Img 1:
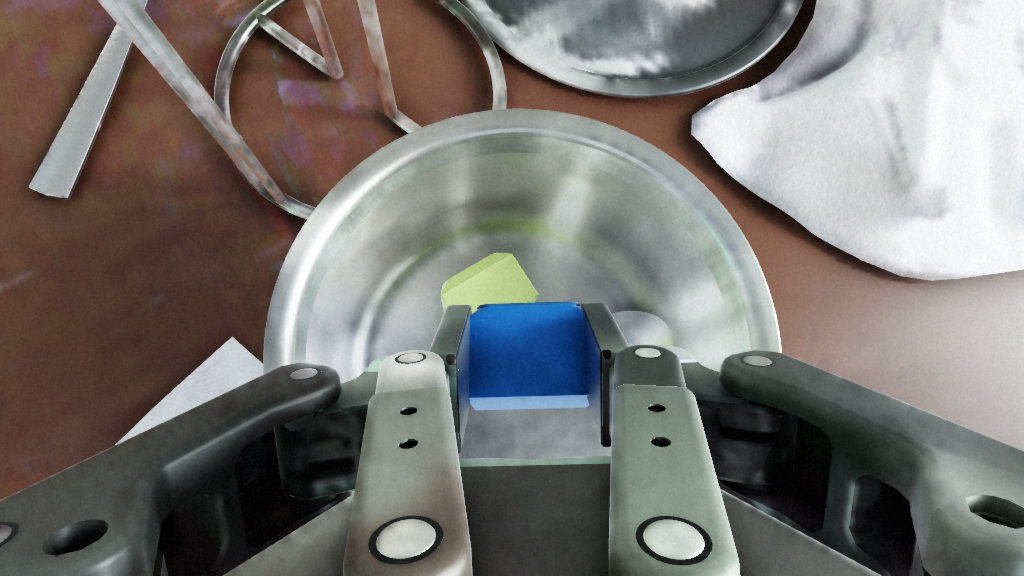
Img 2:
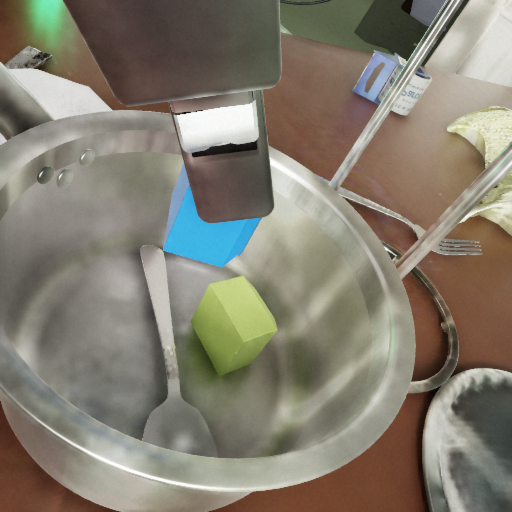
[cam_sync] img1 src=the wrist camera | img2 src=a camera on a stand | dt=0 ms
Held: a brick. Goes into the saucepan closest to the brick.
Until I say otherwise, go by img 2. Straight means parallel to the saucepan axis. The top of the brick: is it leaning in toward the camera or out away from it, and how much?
Out away from the camera, 6 degrees
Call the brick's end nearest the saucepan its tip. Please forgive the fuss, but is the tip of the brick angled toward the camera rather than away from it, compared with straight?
Yes
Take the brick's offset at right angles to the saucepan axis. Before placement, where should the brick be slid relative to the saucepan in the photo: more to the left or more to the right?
It should be slid more to the right.
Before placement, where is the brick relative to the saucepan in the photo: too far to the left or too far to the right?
It's too far to the left.
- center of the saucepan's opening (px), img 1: (529, 344)
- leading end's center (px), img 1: (529, 372)
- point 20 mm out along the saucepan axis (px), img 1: (537, 333)
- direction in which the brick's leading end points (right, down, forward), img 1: [0.03, 0.28, 0.96]
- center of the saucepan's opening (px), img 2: (219, 241)
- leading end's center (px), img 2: (198, 229)
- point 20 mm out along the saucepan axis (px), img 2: (239, 199)
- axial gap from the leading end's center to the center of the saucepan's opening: 2.3 mm
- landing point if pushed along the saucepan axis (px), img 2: (196, 234)
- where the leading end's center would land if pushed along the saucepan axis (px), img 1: (528, 372)
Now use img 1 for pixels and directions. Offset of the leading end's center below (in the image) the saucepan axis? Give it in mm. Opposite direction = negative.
8.5
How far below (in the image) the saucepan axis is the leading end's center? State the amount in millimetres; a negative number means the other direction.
8.5
